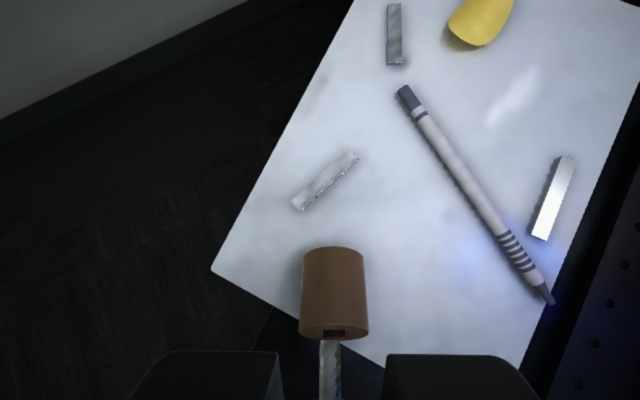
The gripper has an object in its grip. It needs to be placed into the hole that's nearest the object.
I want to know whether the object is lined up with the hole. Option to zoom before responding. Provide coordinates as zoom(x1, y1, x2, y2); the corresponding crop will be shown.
zoom(300, 300, 400, 400)
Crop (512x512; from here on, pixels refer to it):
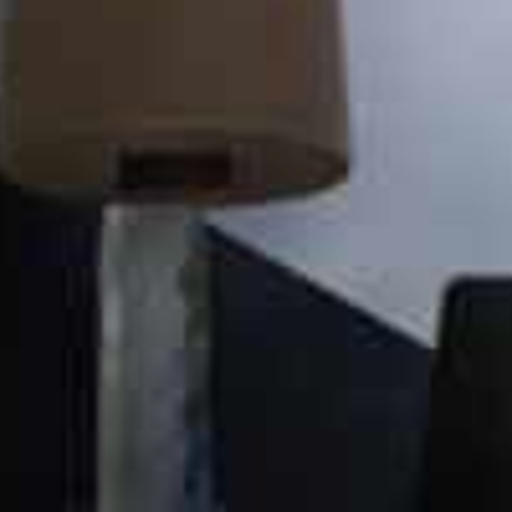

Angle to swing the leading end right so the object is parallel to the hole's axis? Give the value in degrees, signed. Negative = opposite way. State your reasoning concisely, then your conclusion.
Leading end at (150, 216)
20 mm back along its center line: (151, 447)
If it were straight, that would be at (150, 447)
The difference has a component of 0.3 px right
At about 10.63 px/mm, that's 0.3 / 10.63 = 0.0 mm
Its rear end leans asin(0.0 / 20) = 0° that way
Answer: 0

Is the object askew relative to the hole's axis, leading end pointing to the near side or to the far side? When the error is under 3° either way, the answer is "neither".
neither

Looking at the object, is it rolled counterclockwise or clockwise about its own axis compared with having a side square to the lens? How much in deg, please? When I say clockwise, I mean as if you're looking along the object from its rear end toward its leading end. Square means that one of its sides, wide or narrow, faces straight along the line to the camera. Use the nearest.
3° clockwise
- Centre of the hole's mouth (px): (172, 171)
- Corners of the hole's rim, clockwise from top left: (109, 151), (231, 152), (230, 189), (118, 188)
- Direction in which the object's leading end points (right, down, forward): [0.02, -0.81, 0.58]
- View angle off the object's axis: 80°
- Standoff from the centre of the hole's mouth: 4.3 mm
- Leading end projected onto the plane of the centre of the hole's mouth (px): (150, 171)
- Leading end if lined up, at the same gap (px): (172, 216)
